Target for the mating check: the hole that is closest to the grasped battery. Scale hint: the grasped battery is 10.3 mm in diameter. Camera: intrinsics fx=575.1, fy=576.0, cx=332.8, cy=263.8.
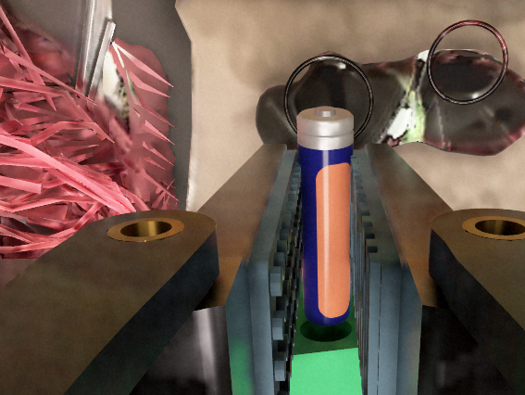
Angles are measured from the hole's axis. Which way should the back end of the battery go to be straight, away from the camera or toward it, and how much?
Away from the camera, 8 degrees.
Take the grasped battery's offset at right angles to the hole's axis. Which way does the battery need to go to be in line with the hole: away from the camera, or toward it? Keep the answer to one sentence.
It needs to go toward the camera.
